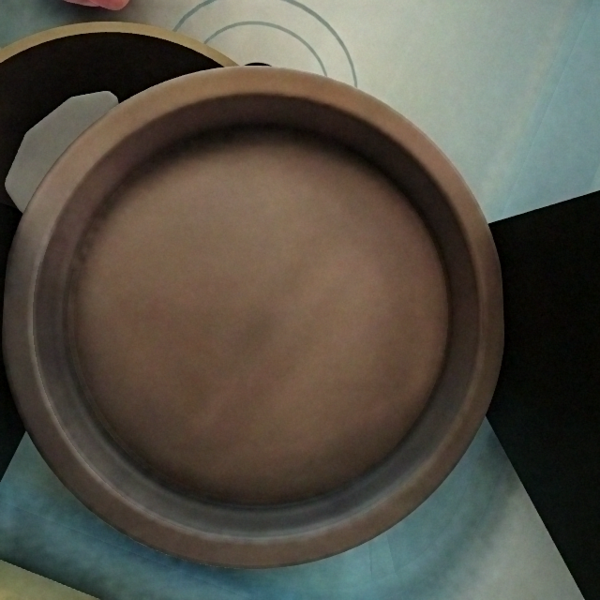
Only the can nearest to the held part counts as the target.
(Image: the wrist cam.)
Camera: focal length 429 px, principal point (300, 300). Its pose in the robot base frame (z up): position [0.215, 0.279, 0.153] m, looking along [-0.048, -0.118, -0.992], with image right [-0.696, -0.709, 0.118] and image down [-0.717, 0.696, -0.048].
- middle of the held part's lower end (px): (269, 314)
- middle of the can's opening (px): (121, 214)
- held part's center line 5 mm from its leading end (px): (271, 315)
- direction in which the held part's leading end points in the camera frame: [-0.14, 0.01, 0.99]
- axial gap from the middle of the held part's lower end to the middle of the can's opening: 5 mm
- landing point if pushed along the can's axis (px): (267, 315)
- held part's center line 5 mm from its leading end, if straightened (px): (270, 314)

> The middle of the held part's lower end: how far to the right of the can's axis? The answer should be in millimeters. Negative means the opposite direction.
+23

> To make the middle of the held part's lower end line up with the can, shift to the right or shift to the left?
left

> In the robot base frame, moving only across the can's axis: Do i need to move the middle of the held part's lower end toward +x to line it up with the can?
yes

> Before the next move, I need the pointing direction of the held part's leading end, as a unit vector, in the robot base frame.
[0.04, -0.01, -1.00]

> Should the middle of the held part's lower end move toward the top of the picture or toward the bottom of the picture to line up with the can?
up

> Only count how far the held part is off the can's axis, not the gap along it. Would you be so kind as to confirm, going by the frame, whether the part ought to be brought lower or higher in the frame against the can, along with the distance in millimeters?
Higher, 16 mm

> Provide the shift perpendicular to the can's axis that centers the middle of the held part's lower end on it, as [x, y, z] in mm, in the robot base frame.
[27.2, 5.4, 0.0]

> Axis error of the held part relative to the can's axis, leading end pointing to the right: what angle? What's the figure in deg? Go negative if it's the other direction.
-1

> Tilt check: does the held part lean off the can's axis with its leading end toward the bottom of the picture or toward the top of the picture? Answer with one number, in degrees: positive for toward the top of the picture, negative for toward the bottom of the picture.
+2

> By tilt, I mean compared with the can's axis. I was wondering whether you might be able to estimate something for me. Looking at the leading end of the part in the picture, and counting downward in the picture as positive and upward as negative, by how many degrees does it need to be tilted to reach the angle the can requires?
+2°

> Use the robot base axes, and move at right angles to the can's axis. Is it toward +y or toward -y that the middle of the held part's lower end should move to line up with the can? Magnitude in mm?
5 mm +y

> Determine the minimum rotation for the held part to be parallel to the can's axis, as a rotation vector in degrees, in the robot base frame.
[0, 2, 0]
